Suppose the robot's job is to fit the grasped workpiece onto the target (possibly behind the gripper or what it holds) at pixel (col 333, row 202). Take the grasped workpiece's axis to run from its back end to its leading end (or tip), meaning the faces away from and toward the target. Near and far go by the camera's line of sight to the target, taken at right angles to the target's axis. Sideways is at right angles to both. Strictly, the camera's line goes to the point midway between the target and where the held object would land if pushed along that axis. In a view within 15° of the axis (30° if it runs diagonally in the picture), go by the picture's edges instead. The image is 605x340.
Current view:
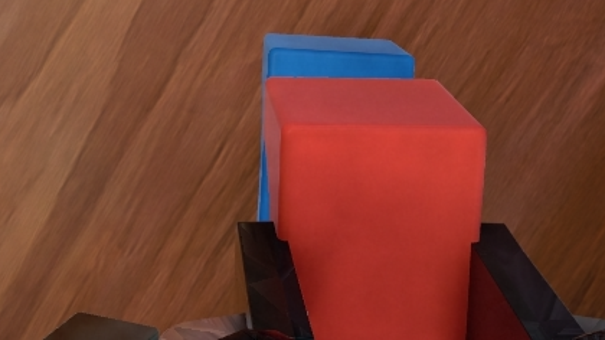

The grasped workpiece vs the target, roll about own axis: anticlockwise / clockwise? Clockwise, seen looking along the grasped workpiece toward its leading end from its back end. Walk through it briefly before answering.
Across its leading end, its midline runs from (259, 243) to (428, 245)
Matched to the target, that would run from (259, 240) to (428, 247)
So it's rolled about 2° anticlockwise
Final answer: Anticlockwise
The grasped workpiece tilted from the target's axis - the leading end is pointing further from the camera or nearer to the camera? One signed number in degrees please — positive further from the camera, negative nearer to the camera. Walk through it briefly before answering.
Leading end at (343, 244)
20 mm back along its center line: (363, 295)
If it were straight, that would be at (357, 282)
The difference has a component of 13.7 px further from the camera
At about 6.28 px/mm, that's 13.7 / 6.28 = 2.2 mm
Its back end leans asin(2.2 / 20) = 6° that way, so its leading end points nearer to the camera
Final answer: -6
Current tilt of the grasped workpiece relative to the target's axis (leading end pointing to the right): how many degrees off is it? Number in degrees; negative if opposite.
-1
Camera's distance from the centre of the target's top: 21.7 cm
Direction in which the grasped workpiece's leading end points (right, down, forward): [0.01, -0.20, 0.98]
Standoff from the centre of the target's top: 26.4 mm
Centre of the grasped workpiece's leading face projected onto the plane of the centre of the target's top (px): (329, 204)
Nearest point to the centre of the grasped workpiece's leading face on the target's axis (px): (347, 242)
